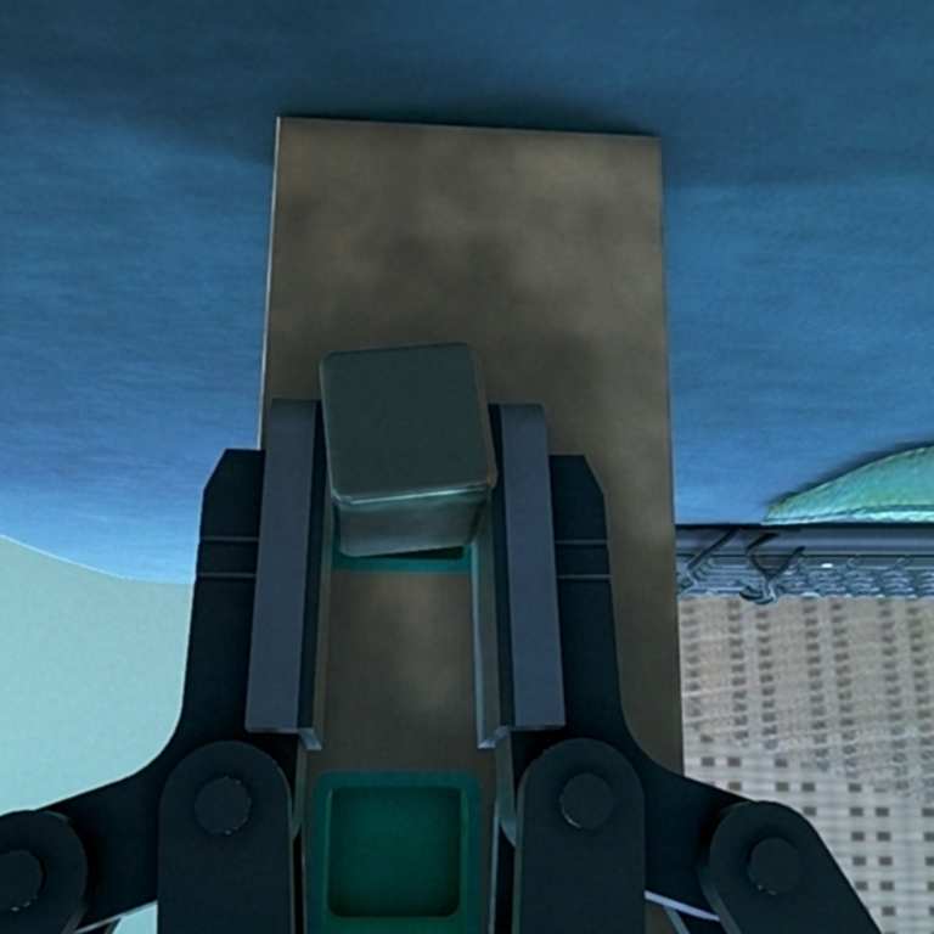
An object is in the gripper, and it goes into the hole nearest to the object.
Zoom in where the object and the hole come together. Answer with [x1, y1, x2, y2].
[280, 370, 570, 660]
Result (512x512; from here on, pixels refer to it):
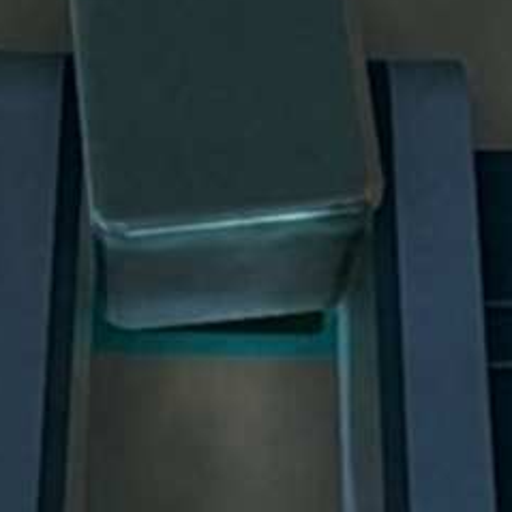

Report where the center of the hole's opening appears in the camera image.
(221, 217)

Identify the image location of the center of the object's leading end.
(214, 205)

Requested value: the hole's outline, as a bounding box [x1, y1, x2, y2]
[99, 101, 338, 335]

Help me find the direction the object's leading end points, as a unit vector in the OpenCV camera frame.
[-0.09, 0.35, 0.93]

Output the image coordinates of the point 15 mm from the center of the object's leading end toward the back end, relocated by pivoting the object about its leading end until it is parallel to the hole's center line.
(217, 157)

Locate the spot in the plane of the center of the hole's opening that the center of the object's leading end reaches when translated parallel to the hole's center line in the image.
(212, 243)

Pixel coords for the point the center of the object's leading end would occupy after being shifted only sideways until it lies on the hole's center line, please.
(224, 177)

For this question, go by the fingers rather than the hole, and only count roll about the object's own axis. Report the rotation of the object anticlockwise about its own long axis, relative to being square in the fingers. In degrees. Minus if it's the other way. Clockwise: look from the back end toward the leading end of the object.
7

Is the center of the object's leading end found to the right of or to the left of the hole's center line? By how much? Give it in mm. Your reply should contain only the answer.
left, 0.7 mm

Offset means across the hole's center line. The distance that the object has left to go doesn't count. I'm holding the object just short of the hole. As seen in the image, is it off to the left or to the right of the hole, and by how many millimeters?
To the left, 0.7 mm

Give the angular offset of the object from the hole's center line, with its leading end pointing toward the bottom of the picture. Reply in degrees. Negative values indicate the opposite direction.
7

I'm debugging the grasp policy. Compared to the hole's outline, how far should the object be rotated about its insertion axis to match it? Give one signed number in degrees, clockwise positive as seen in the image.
8°

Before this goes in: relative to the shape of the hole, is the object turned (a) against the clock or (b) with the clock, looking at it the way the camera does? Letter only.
a

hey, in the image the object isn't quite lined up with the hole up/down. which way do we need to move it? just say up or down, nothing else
up

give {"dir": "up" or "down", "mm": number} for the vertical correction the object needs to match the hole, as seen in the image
{"dir": "up", "mm": 2.2}

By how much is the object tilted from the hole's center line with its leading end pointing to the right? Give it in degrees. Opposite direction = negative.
-1
